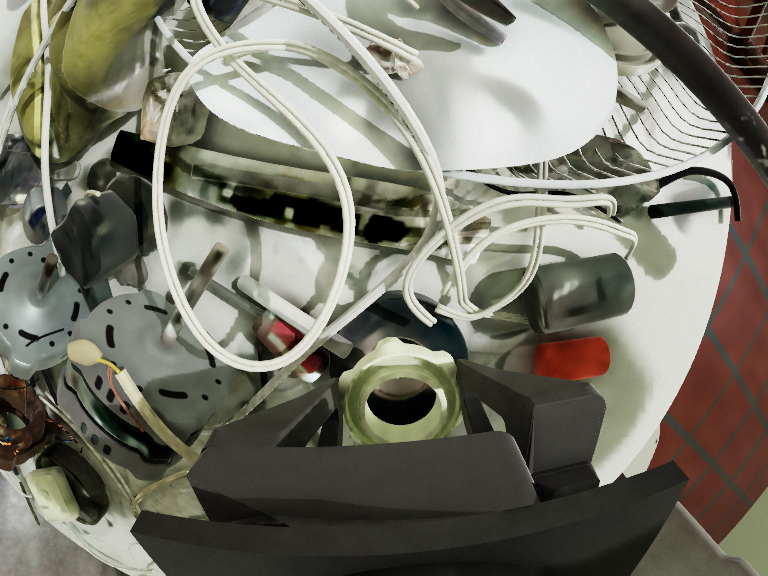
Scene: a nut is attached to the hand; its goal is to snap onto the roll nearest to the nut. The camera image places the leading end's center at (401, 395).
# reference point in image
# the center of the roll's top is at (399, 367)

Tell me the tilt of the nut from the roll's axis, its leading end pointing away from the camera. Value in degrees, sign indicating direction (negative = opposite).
-0.2
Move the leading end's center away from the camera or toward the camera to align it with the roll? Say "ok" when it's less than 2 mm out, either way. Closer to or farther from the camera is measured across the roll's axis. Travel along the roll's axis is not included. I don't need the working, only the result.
away
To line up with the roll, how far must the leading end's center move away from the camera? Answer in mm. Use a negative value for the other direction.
5.3
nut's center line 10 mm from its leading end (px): (402, 406)
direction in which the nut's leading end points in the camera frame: [0.00, -0.20, 0.98]
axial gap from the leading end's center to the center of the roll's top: 42.8 mm
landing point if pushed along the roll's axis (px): (398, 358)
